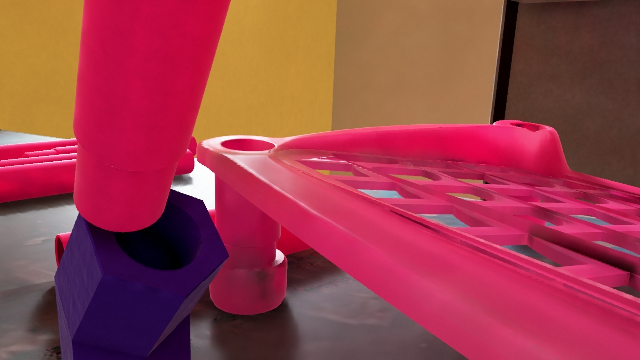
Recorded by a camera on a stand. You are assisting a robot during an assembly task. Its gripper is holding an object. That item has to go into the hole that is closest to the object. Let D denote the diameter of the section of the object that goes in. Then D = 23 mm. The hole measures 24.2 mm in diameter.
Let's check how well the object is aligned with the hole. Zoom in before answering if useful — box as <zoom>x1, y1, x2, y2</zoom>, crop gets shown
<zoom>0, 0, 350, 350</zoom>
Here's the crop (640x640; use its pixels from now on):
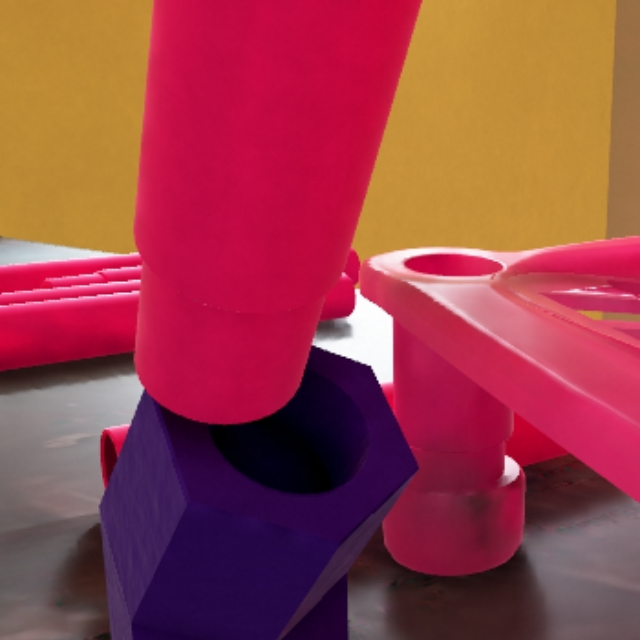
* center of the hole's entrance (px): (291, 425)
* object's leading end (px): (220, 365)
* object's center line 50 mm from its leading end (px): (277, 70)
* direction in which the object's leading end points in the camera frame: [-0.37, 0.68, 0.64]
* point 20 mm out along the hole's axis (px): (339, 337)
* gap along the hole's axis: 4.0 mm
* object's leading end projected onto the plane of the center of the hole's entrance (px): (213, 382)
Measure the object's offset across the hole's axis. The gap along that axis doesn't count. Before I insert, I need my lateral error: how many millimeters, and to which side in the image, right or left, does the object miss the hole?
12.7 mm, left
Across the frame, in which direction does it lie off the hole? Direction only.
left
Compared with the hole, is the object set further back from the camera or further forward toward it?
Further back
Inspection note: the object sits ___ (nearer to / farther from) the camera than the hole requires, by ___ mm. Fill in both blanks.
Farther from, 1.7 mm
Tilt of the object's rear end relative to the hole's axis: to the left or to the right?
left
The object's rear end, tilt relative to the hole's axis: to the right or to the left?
left
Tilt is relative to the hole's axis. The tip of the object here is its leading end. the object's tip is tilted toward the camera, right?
no
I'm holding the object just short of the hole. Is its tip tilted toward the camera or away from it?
Away from the camera.
